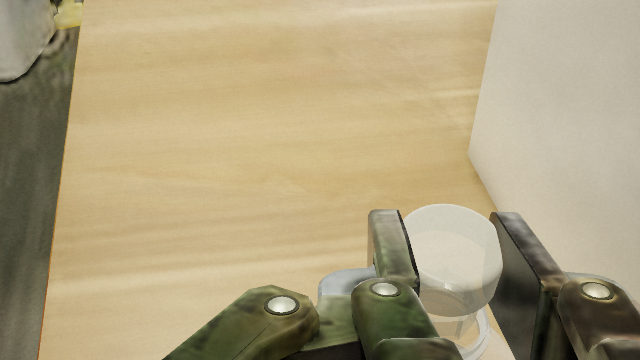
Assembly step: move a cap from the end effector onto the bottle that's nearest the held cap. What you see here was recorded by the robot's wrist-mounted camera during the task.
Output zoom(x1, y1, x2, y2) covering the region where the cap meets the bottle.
zoom(300, 140, 520, 360)
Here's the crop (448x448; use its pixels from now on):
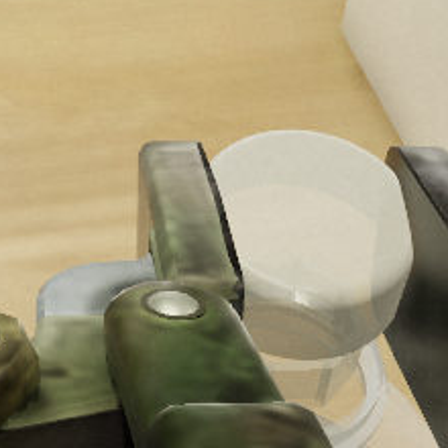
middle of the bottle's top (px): (285, 309)
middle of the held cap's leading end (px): (292, 268)
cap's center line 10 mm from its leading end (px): (305, 214)
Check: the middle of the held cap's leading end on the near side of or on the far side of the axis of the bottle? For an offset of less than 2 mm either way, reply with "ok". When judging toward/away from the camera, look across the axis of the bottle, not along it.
near side
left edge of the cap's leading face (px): (186, 243)
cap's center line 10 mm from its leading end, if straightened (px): (304, 208)
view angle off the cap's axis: 38°
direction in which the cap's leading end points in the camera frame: [-0.02, 0.70, 0.72]
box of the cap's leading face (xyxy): [184, 184, 402, 360]
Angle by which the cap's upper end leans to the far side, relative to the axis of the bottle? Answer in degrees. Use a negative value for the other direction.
-5
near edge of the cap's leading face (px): (274, 356)
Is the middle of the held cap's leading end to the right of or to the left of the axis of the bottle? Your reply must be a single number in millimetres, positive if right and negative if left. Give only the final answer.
0
